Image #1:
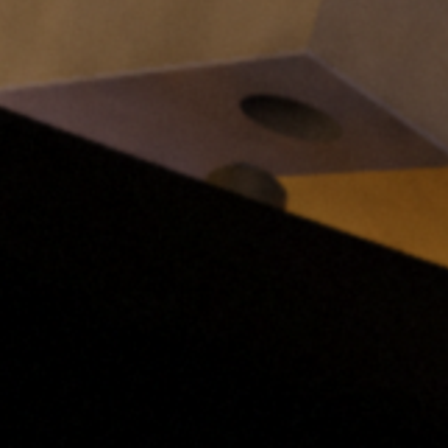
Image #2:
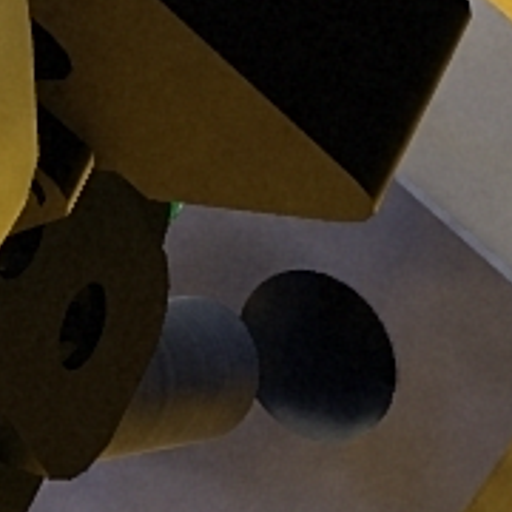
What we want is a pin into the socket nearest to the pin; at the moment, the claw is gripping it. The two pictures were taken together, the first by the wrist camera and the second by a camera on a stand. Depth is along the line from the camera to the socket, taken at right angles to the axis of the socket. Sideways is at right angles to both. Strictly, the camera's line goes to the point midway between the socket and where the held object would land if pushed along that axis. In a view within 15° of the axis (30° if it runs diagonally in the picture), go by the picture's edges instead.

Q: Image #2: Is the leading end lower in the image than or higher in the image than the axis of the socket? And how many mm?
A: 3.6 mm higher
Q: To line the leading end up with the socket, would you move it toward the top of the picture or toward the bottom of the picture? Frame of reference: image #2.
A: down
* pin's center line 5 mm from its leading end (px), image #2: (169, 372)
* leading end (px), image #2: (205, 367)
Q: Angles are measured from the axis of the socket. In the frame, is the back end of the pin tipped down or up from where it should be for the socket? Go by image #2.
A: up
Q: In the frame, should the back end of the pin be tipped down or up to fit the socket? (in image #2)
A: down
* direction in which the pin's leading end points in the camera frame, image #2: [0.46, -0.09, 0.88]
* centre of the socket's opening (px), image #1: (290, 118)
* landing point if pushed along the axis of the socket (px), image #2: (278, 319)
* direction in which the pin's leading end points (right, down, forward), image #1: [0.22, -0.77, 0.60]
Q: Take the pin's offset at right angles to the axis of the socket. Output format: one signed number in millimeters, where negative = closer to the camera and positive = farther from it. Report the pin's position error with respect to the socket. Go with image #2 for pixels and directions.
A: 0.9
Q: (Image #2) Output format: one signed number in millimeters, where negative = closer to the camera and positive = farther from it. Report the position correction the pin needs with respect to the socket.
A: -0.9
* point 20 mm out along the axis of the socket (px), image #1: (243, 274)
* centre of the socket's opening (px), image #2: (316, 356)
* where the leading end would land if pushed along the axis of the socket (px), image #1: (271, 104)
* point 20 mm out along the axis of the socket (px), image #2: (165, 456)
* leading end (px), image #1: (248, 181)
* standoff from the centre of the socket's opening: 9.9 mm
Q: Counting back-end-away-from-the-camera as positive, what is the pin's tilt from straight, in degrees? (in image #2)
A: -11 degrees
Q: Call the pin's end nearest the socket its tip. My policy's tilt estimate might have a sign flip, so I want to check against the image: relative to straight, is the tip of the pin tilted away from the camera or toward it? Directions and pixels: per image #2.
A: The tip is tilted away from the camera.
